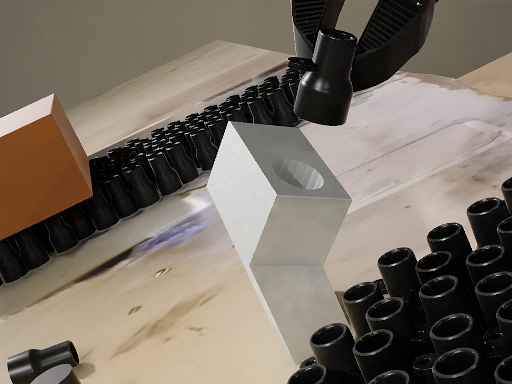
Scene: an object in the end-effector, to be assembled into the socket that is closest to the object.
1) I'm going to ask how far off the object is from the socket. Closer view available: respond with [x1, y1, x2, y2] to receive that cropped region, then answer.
[190, 0, 460, 270]
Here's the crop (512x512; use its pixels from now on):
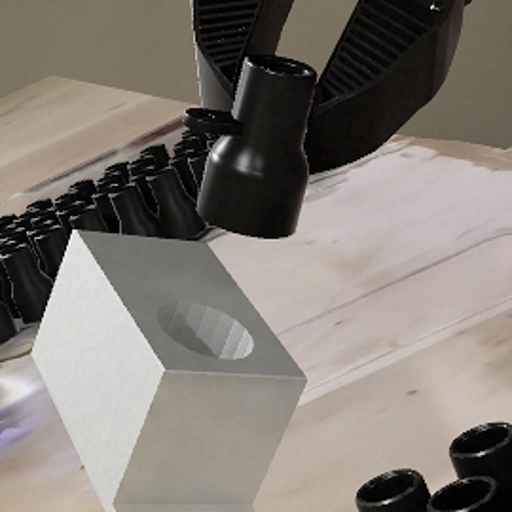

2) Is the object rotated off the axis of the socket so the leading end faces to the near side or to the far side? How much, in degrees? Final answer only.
5° to the near side

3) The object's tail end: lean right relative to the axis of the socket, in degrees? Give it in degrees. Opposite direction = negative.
-8

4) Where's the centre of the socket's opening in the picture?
(205, 329)

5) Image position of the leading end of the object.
(246, 219)

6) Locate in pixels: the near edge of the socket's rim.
(196, 352)

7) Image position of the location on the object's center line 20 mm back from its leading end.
(263, 145)

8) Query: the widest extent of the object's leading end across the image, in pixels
102

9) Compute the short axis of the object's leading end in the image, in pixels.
32

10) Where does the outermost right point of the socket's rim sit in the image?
(253, 348)

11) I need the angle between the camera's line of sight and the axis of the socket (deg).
62

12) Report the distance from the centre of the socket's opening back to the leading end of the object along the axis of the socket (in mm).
34

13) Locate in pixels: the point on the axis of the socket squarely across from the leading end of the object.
(248, 220)

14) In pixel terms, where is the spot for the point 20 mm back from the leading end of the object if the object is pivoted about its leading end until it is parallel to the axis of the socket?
(273, 151)

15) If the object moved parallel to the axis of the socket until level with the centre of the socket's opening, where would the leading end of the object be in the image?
(202, 328)
